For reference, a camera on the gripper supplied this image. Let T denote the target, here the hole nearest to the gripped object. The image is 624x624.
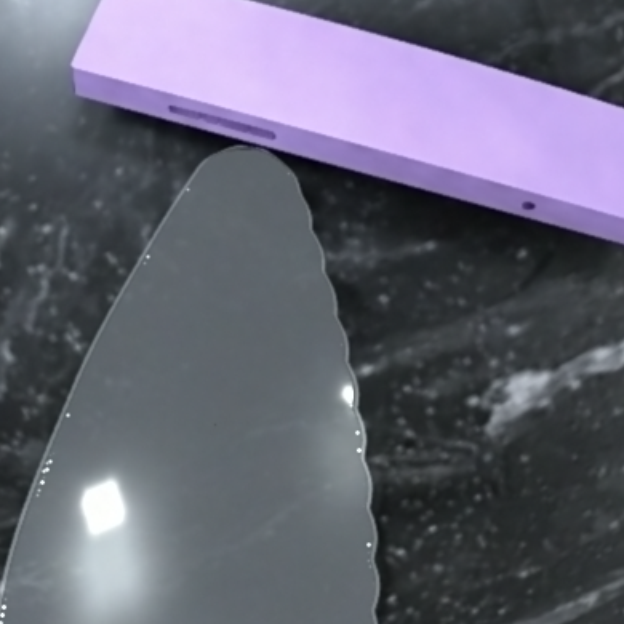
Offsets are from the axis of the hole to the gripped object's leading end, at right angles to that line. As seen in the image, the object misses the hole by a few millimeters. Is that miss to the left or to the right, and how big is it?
To the right, 7 mm
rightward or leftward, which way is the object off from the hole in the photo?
rightward
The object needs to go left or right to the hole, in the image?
Left
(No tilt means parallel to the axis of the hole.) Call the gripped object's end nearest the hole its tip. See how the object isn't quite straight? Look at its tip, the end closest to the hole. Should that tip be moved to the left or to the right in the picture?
Right
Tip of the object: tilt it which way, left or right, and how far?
8° to the right
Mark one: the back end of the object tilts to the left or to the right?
right
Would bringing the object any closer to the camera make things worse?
Yes
